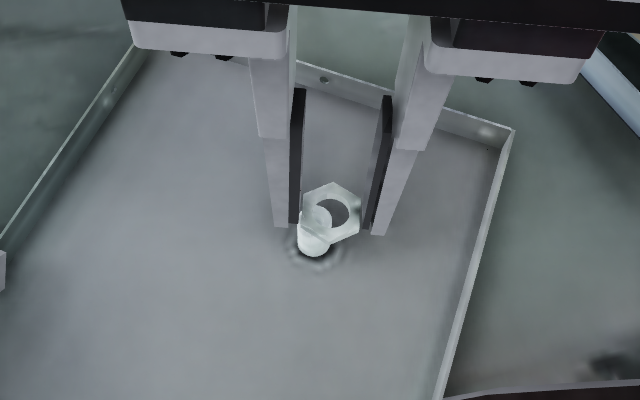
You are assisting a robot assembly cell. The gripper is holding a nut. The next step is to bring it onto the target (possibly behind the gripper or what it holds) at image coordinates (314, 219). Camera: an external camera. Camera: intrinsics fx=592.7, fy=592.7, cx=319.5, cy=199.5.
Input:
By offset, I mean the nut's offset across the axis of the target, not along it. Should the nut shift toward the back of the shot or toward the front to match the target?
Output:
Toward the back
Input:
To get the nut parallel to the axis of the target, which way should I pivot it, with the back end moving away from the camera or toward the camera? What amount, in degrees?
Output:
0°
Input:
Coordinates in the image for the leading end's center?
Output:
[330, 215]
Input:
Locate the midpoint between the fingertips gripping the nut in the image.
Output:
[330, 210]
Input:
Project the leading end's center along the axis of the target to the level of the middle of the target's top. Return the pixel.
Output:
[329, 228]
